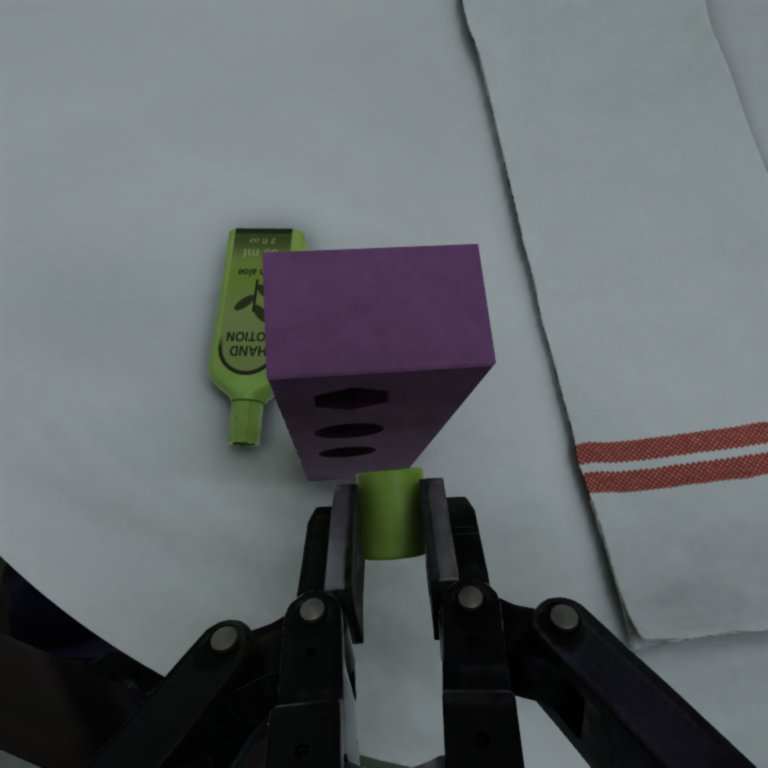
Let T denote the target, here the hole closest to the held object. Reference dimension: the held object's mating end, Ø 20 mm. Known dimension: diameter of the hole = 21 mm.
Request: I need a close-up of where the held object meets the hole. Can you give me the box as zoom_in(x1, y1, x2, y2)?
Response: zoom_in(280, 380, 500, 600)
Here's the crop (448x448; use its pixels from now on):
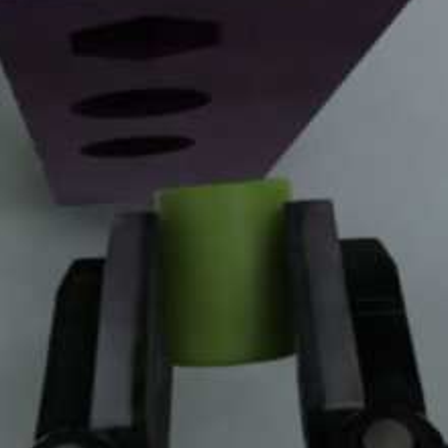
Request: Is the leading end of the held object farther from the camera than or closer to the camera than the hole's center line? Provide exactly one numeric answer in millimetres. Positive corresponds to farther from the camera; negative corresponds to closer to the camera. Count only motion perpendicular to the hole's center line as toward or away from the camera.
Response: -2.0
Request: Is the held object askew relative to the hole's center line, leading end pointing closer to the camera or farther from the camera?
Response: Closer
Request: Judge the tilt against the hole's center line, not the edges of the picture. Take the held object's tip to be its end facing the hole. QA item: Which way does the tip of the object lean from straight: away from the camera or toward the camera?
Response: The tip leans 6° toward the camera.
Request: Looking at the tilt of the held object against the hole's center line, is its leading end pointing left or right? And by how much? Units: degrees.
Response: Left, 1°
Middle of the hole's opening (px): (141, 104)
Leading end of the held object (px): (222, 184)
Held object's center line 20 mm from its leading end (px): (237, 327)
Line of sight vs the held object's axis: 88°
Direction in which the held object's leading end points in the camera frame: [-0.10, -0.98, 0.18]
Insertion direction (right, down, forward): [-0.09, -0.96, 0.28]
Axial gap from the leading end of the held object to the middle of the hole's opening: 13.0 mm
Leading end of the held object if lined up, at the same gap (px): (147, 192)
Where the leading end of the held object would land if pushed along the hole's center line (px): (214, 95)
